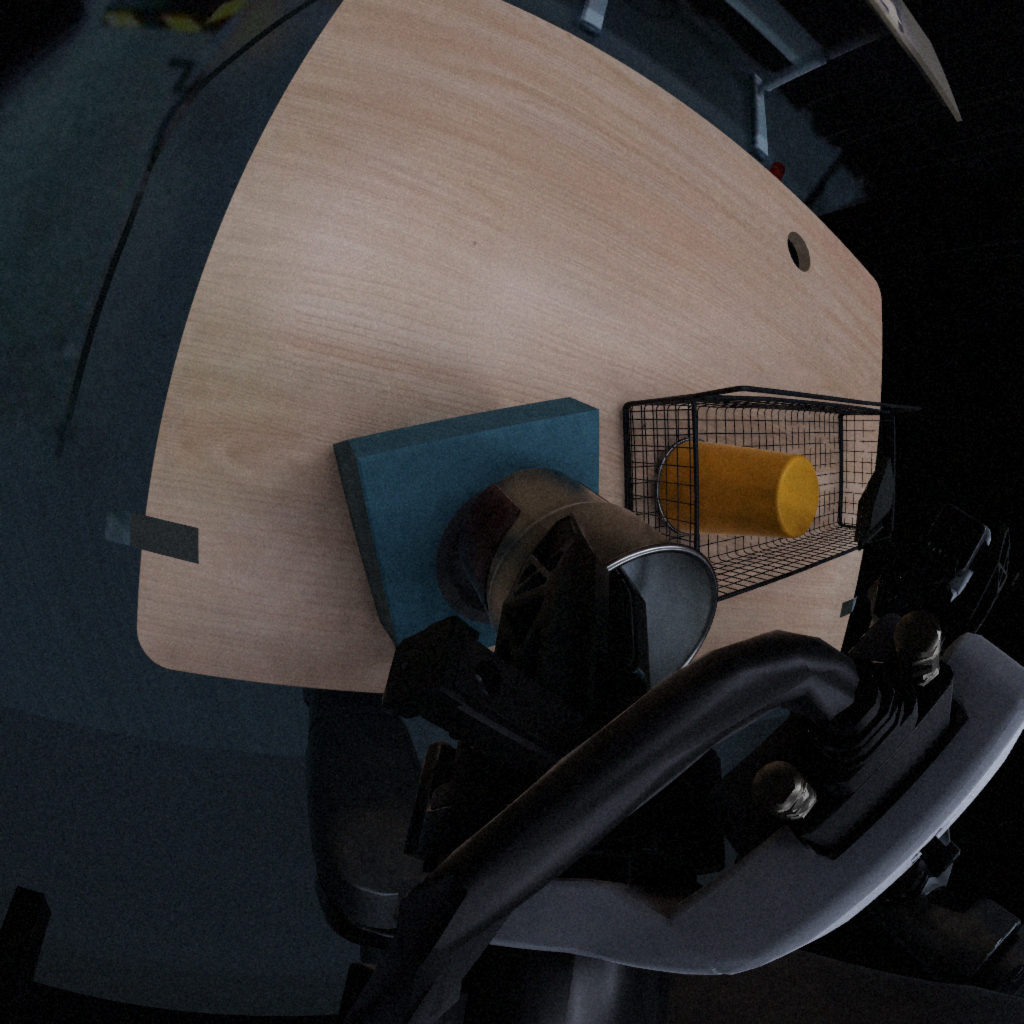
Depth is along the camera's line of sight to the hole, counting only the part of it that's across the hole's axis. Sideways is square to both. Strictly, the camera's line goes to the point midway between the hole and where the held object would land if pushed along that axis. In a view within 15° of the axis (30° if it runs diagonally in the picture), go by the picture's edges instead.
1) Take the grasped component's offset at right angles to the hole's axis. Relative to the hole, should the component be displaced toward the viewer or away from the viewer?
Away from the viewer
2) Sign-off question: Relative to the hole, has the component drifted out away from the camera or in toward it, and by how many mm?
In toward the camera, 20.5 mm
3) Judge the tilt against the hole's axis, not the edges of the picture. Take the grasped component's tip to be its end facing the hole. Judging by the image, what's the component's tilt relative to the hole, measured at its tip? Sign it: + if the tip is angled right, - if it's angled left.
2.1°
